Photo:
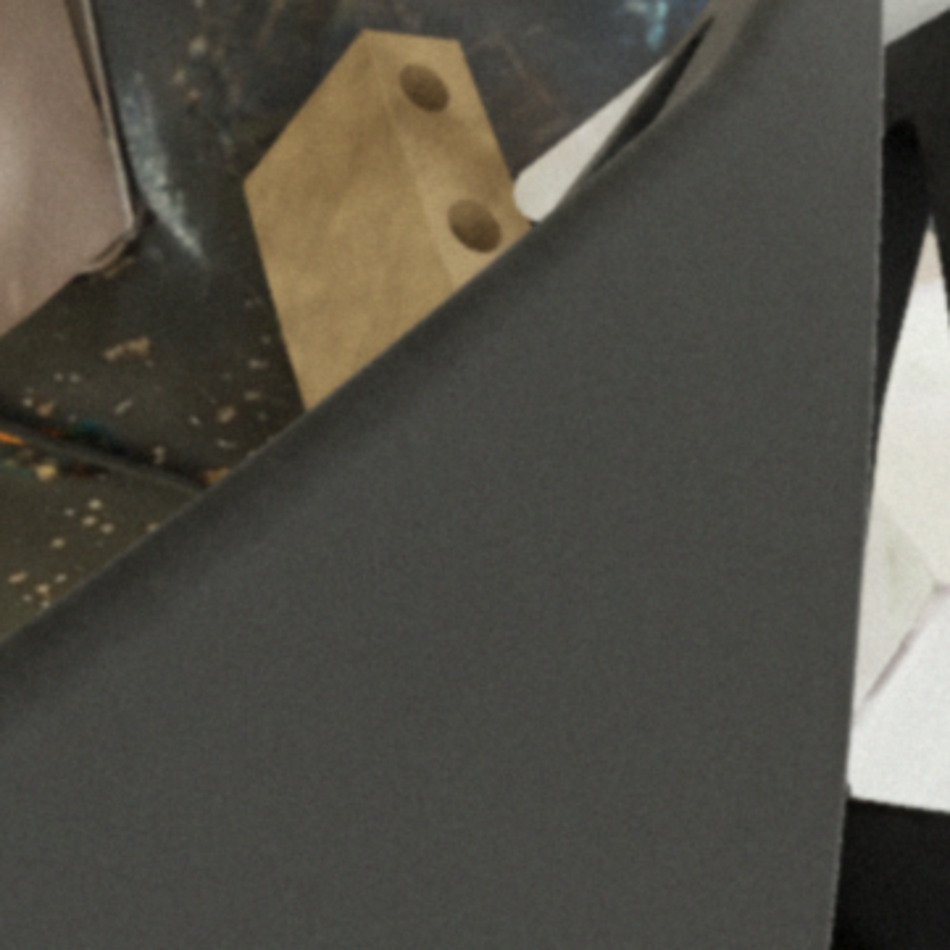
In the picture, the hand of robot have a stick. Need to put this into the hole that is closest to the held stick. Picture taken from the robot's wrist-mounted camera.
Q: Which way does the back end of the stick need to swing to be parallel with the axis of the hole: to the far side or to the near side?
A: Far side
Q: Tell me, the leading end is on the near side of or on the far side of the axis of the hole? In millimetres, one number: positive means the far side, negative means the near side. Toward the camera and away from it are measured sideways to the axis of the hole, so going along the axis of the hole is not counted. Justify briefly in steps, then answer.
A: Leading end at [541, 194], hole at [474, 225]
Gap along the axis ≈ 10.4 mm
Pushed straight in, it lands at [510, 222]
Its miss has a component of 28.5 px to the far side
Scale that way ≈ 3.79 px/mm
Offset = 28.5 / 3.79 = 7.5 mm
=> 7.5
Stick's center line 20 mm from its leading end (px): [567, 177]
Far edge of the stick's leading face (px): [562, 175]
